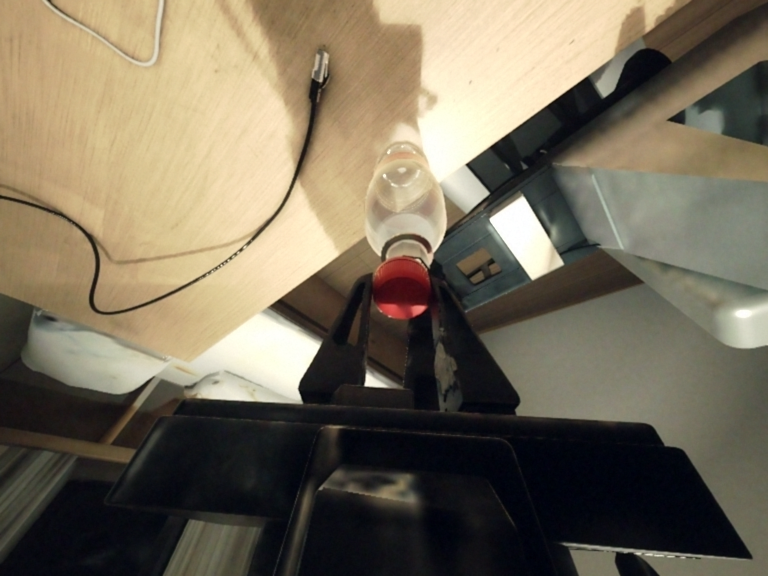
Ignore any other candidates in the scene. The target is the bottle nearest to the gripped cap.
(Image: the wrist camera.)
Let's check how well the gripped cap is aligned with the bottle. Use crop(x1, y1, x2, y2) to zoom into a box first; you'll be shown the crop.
crop(360, 220, 470, 330)
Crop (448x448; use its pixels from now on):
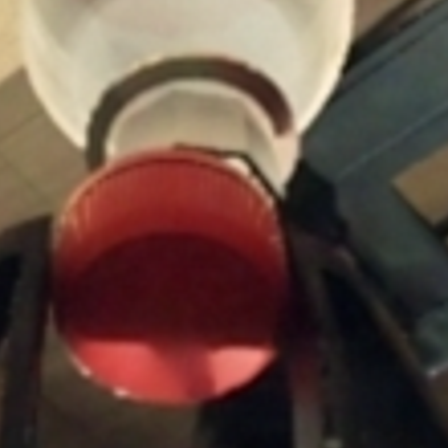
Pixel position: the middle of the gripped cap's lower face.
(168, 248)
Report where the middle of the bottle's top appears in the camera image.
(193, 214)
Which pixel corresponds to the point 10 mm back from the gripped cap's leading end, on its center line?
(169, 289)
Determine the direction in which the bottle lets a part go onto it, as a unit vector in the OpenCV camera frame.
[0.04, -0.69, 0.72]
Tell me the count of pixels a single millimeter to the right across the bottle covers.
7.0
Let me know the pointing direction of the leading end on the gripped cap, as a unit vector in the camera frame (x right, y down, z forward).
[0.05, -0.56, 0.83]
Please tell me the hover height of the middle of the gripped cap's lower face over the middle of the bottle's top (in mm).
6.6
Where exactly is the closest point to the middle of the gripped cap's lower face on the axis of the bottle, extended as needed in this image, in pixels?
(195, 245)
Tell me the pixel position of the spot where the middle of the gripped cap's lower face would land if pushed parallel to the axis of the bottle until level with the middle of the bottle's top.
(167, 217)
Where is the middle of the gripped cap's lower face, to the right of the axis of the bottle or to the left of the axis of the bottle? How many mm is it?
3.7 mm left
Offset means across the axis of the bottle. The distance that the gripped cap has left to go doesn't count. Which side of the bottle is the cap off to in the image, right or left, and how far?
Left, 3.7 mm
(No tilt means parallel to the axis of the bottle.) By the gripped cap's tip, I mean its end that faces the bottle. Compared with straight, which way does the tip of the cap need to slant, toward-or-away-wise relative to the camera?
Toward the camera
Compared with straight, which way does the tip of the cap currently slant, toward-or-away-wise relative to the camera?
Away from the camera
